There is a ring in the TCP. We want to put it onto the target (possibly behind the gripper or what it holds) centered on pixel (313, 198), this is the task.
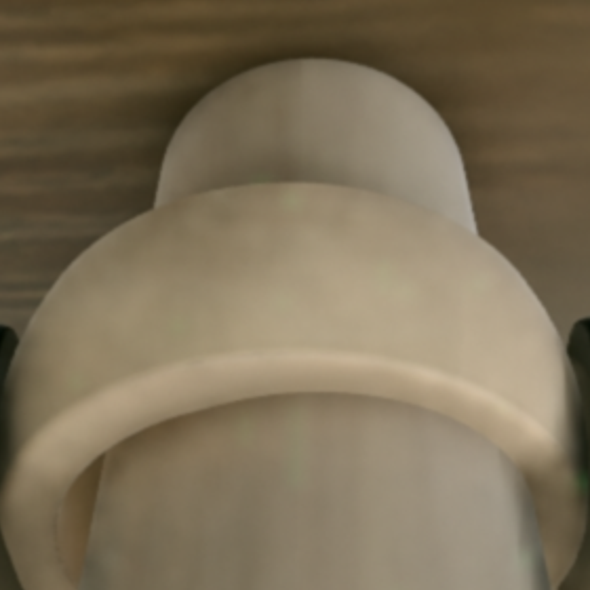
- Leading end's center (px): [292, 378]
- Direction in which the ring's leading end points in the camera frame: [-0.02, -0.70, 0.71]
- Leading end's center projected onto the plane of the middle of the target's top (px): [295, 201]

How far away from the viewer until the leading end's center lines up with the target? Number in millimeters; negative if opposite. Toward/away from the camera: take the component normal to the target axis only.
-0.4

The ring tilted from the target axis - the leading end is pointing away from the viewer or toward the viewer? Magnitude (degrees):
Toward, 6 deg

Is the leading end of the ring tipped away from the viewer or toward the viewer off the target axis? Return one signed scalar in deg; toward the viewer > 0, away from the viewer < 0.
6

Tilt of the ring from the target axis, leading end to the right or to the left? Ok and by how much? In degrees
Left, 1 deg

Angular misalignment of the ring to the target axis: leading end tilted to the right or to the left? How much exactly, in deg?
Left, 1 deg
